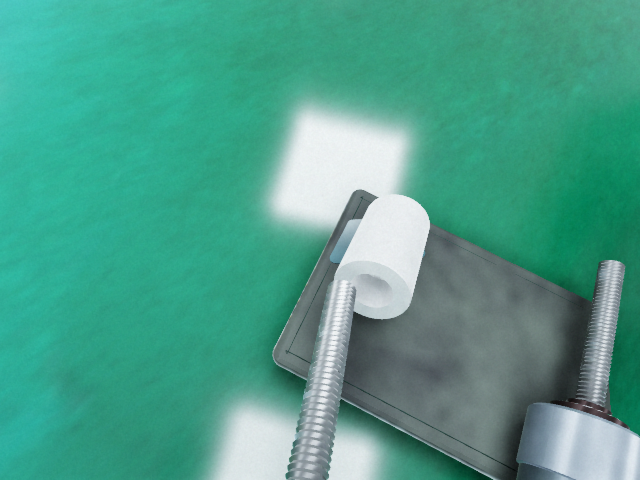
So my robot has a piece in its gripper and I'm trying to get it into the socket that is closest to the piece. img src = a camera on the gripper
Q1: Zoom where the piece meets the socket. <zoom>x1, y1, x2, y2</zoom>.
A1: <zoom>230, 180, 460, 410</zoom>
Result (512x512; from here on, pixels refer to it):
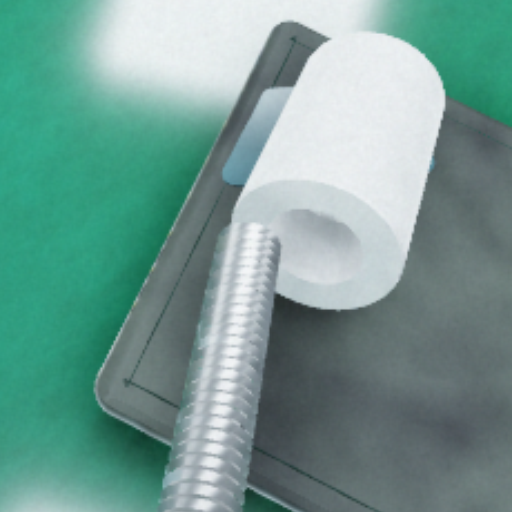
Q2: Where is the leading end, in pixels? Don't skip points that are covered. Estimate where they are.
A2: x=249, y=245
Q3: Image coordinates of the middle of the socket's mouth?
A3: x=313, y=247
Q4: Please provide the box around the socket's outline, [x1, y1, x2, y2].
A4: [265, 209, 364, 283]
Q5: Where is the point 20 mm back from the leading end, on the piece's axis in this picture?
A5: x=223, y=382
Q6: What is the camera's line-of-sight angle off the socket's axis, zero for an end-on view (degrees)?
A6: 46
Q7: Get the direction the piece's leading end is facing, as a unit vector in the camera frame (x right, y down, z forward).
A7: [0.18, -0.63, 0.75]
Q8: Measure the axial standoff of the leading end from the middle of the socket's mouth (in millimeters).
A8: 8.7
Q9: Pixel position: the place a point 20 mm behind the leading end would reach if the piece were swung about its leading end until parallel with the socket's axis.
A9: x=191, y=372
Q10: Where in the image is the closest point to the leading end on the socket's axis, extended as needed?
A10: x=296, y=294
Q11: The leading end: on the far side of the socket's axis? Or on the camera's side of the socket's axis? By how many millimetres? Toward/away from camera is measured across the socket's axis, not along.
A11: 4.9 mm to the camera's side
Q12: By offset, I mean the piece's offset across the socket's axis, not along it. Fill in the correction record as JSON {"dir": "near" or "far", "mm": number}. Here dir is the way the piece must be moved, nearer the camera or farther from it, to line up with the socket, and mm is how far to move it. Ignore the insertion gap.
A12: {"dir": "far", "mm": 4.9}
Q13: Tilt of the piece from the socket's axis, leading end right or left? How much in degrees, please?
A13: 10° left
